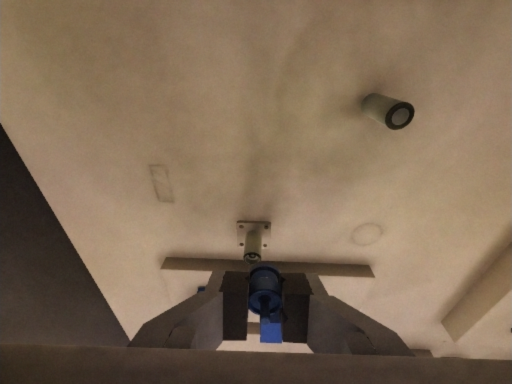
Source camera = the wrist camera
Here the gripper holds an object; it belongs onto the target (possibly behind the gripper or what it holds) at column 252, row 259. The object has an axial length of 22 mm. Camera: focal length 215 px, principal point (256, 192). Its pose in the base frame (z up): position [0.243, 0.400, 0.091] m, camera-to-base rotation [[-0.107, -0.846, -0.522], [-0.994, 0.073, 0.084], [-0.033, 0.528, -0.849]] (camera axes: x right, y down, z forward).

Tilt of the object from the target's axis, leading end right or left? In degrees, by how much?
1 degree left
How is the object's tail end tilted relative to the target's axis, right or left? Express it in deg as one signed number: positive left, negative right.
-1
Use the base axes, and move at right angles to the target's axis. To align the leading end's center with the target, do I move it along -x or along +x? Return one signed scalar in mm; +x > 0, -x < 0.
2.0
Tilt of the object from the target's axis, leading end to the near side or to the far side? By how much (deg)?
11 degrees to the far side
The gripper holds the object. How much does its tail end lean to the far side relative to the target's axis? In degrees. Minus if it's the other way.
-11
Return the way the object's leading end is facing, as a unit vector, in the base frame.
[-0.19, 0.03, -0.98]
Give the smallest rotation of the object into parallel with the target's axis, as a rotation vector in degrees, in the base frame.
[-2, -11, 0]
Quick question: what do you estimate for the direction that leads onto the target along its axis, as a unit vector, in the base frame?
[0.00, 0.00, -1.00]
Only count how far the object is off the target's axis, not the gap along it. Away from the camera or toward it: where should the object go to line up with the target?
Toward it
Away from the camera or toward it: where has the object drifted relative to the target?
Away from it
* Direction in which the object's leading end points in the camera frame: [0.02, -0.36, 0.93]
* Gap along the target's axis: 6.5 mm
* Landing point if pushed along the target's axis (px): (264, 262)
